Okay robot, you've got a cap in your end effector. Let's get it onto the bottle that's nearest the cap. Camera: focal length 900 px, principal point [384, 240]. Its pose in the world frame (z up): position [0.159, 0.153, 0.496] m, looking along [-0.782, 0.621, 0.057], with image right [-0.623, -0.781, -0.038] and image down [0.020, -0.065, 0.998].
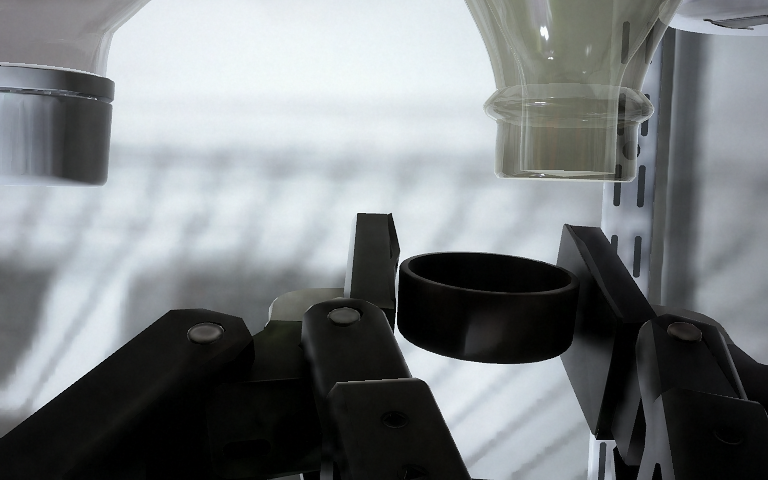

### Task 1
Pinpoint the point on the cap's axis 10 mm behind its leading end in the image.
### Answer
[483, 327]
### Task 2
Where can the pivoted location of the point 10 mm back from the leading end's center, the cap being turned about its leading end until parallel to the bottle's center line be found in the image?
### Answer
[486, 329]
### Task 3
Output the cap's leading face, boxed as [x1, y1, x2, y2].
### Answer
[399, 250, 579, 295]
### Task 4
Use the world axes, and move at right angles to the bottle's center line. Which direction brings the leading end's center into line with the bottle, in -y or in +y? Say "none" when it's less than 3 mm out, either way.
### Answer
-y
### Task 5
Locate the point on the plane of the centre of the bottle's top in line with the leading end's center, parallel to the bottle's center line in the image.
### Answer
[493, 176]
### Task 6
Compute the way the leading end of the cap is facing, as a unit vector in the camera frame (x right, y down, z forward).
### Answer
[0.06, -0.98, -0.20]
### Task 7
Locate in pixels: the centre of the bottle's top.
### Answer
[563, 180]
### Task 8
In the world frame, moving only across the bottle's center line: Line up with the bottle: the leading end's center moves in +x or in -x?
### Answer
-x
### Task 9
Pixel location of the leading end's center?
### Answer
[489, 270]
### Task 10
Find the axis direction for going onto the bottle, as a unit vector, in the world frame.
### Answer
[0.00, 0.00, -1.00]
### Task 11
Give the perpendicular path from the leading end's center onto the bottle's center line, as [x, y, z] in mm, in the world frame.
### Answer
[-14.3, -5.6, 0.0]
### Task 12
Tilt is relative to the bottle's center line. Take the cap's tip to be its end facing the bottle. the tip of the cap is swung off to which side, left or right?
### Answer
right
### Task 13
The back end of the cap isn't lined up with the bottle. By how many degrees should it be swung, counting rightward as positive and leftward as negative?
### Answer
+3°
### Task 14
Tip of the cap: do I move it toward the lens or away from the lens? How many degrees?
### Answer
Away from the lens, 8°
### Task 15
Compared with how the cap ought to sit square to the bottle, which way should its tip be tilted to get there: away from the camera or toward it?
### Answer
Away from the camera
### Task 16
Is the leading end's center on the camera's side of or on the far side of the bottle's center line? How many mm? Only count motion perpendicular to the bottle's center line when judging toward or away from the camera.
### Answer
Hard to tell from this view: probably between 15.0 mm to the camera's side and 3.0 mm to the far side. I'd look again from closer, or from another side.
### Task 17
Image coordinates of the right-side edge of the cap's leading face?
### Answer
[580, 279]
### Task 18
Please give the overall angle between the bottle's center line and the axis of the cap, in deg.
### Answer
9
